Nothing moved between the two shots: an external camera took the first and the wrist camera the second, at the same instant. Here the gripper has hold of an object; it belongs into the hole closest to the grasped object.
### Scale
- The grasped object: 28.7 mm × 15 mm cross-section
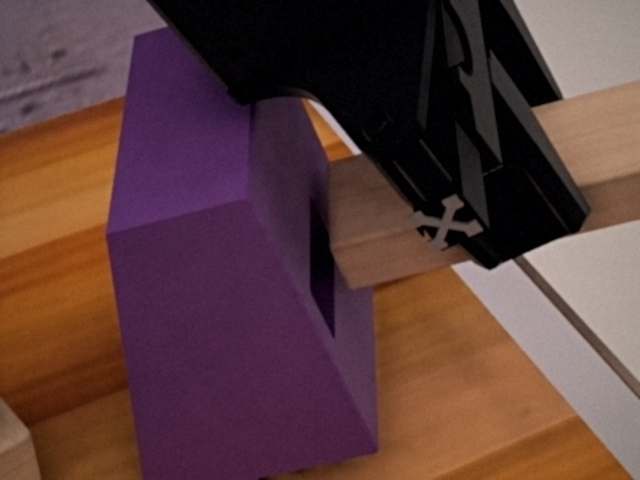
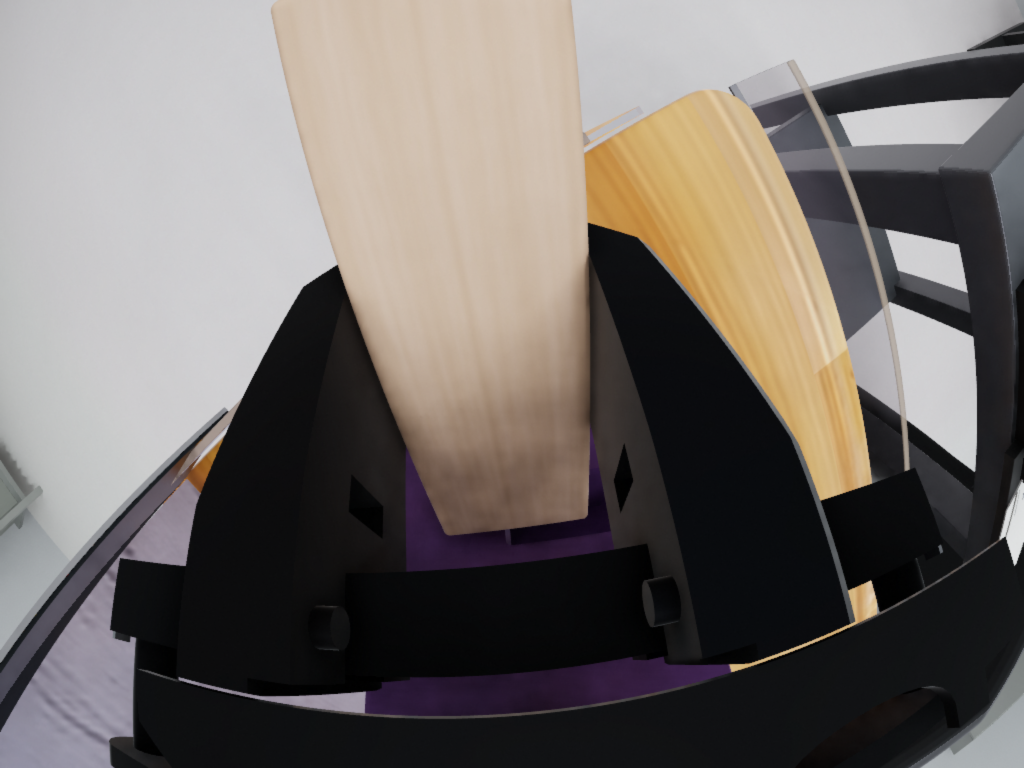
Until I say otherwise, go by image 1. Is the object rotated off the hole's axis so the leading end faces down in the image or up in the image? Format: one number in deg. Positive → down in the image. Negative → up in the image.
0
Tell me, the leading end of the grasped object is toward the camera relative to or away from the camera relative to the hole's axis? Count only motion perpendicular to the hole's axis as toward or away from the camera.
Away
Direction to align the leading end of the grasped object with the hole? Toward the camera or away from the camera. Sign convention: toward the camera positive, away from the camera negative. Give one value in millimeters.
9.6
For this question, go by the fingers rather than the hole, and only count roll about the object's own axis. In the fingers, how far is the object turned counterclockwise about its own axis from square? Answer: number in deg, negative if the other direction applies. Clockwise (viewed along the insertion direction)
1
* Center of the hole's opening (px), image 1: [322, 266]
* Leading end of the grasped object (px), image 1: [337, 225]
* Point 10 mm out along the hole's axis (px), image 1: [365, 256]
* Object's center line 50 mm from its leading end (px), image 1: [553, 170]
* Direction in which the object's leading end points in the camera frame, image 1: [-0.95, 0.24, 0.22]
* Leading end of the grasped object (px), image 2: [513, 499]
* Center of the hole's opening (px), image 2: [574, 502]
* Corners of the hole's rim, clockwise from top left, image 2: [501, 480], [633, 462], [652, 523], [506, 545]
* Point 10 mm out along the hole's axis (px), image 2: [574, 474]
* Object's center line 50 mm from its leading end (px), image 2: [471, 279]
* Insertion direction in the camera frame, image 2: [0.10, 0.75, 0.65]
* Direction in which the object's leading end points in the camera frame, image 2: [0.11, 0.75, 0.65]
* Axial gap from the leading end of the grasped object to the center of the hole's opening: 3.4 mm
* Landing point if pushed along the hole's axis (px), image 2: [515, 508]
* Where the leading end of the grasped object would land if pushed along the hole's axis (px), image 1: [322, 229]
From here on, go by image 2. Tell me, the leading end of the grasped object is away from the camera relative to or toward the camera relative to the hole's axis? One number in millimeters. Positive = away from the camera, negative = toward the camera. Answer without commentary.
-0.1
